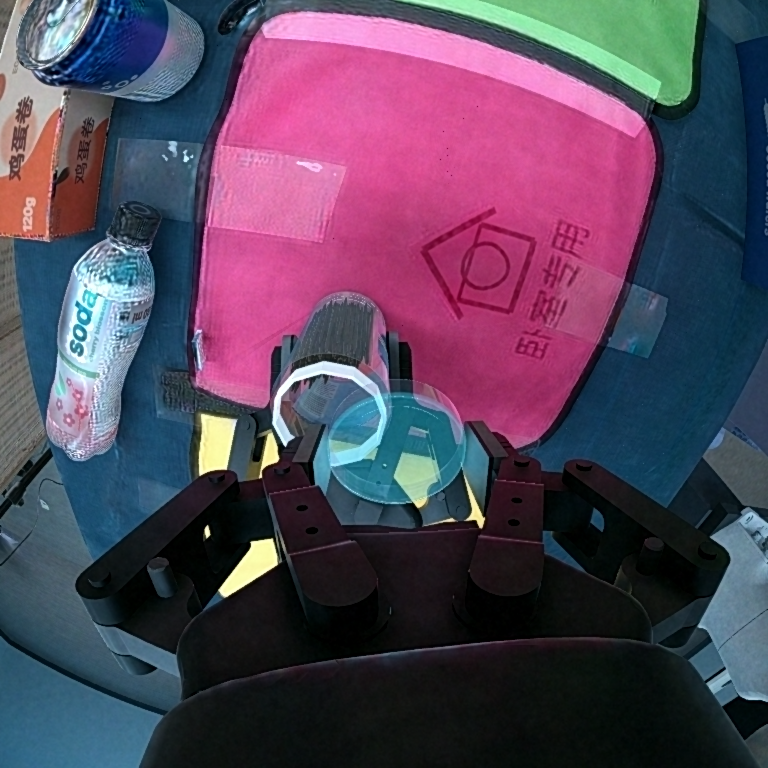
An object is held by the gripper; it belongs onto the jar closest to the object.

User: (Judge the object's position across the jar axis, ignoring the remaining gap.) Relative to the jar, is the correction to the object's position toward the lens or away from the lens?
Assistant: Toward the lens
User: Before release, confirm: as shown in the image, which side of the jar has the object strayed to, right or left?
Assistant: Right
